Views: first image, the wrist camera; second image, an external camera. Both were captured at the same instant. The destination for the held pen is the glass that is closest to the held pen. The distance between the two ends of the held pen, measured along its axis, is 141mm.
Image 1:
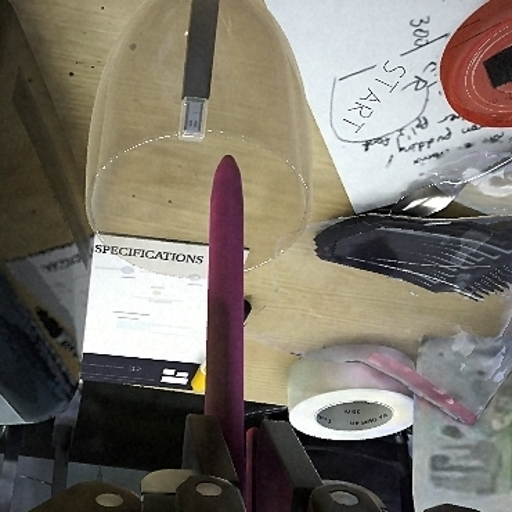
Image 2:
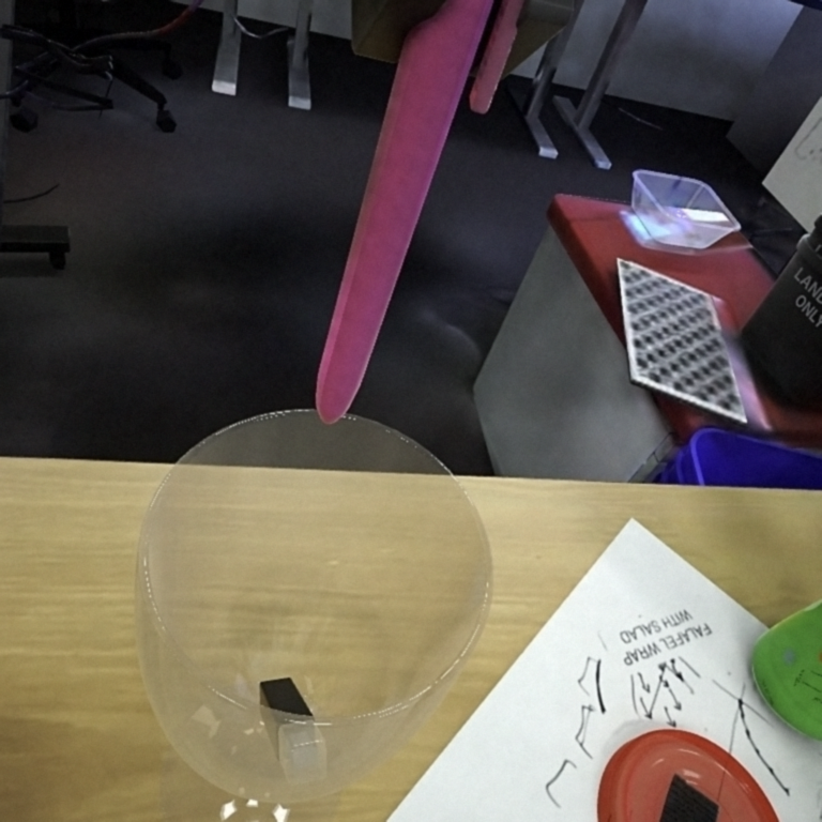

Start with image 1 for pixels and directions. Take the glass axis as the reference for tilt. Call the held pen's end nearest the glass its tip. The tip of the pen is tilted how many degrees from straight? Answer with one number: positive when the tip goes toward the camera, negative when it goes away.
+5°
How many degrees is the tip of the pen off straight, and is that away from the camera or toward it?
5°, toward the camera
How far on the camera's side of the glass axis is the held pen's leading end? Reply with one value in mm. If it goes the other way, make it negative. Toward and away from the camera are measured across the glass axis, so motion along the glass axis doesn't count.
+30.9
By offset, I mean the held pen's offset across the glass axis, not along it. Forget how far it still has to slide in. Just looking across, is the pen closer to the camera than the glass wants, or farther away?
closer
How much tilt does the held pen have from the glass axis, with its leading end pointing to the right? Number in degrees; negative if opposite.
+1
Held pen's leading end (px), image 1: (228, 155)
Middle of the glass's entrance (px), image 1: (197, 215)
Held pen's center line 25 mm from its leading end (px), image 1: (227, 223)
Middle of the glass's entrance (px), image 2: (328, 539)
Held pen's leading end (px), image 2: (327, 420)
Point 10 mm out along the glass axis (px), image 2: (335, 515)
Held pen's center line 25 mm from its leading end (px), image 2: (347, 356)
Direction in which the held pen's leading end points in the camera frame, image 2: [-0.27, 0.59, 0.76]
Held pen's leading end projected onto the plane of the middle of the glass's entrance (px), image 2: (325, 427)
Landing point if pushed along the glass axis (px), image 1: (228, 149)
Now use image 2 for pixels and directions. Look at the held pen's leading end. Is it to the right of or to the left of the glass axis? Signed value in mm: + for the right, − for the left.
-7.6
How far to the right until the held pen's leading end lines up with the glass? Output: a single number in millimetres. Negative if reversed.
+7.6
